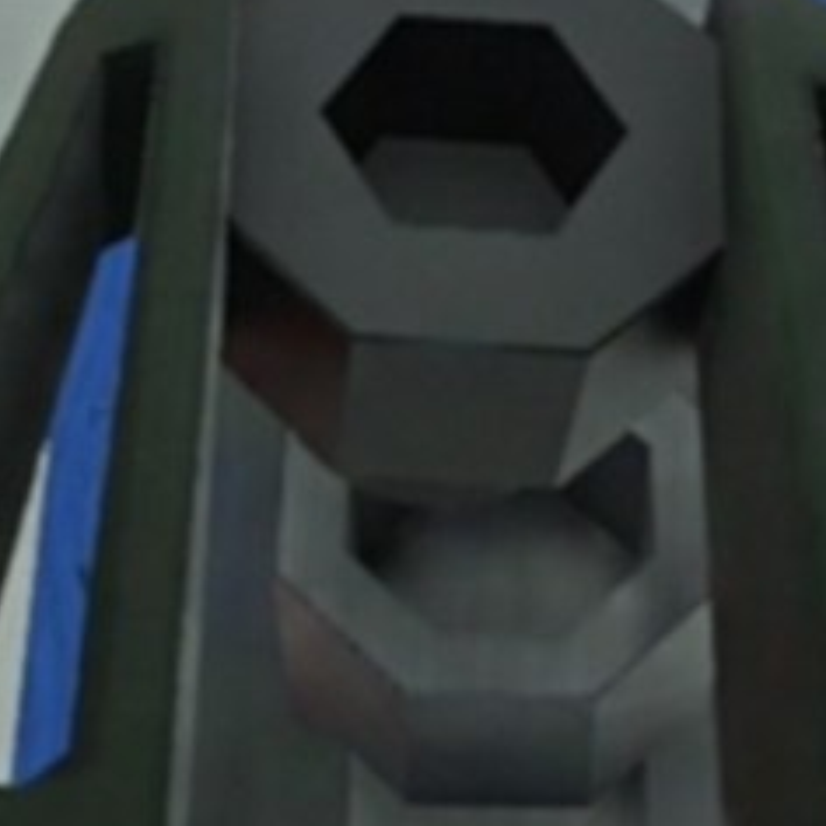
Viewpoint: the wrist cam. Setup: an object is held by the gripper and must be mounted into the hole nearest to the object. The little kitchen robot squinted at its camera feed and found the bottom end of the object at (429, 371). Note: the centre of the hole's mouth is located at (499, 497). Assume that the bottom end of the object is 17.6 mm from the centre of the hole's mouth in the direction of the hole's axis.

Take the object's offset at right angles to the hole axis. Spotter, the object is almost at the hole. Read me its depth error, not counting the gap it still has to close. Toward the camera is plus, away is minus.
+3 mm
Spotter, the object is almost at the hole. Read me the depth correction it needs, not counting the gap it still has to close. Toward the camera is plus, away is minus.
-3 mm
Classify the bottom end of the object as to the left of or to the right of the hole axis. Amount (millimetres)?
4 mm left
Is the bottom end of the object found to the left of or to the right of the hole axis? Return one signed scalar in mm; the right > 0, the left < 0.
-4
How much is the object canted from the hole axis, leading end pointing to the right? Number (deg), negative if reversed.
-6.2
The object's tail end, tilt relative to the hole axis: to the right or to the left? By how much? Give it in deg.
6.2° right
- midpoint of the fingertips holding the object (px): (466, 42)
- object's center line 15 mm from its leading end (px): (460, 199)
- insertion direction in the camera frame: [0.07, 0.58, 0.81]
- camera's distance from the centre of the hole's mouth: 15.4 cm
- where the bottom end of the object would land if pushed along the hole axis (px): (432, 542)
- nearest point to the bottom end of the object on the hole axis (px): (502, 323)
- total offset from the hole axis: 5 mm
